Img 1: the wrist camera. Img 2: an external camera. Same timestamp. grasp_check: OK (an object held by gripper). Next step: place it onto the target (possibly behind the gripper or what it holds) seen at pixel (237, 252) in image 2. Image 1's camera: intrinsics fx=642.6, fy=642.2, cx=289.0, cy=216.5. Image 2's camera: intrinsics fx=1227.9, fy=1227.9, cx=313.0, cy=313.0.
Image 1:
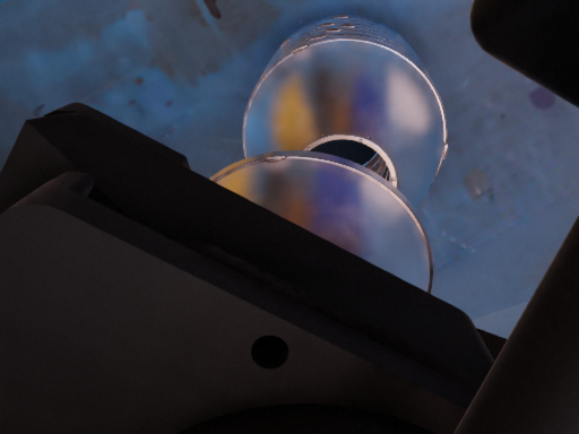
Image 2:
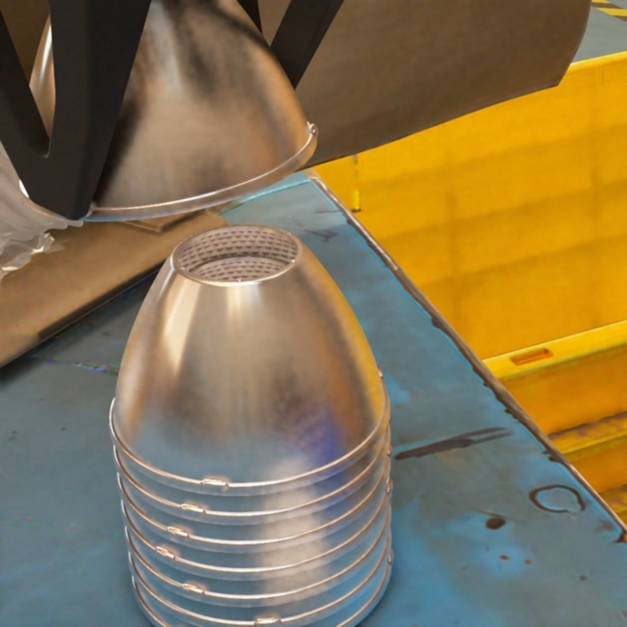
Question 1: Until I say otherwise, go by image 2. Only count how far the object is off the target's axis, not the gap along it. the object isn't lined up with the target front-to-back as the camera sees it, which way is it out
back, away from the camera
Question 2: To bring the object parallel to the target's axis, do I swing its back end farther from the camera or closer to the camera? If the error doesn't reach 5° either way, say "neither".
neither
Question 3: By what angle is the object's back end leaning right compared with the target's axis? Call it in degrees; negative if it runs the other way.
-5
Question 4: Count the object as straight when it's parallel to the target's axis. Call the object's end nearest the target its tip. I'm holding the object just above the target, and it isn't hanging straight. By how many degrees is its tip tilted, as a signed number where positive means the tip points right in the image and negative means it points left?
5°
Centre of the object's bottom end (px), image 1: (301, 268)
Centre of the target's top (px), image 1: (342, 186)
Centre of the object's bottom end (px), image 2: (169, 163)
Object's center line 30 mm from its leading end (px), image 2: (144, 39)
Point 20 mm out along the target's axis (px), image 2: (231, 173)
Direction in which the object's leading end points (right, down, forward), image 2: [0.14, 0.89, 0.44]
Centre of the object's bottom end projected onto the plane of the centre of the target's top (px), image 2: (176, 232)
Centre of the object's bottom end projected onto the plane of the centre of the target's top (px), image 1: (305, 238)
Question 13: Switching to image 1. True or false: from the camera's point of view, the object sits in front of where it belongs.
False
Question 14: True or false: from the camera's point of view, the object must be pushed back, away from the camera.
False
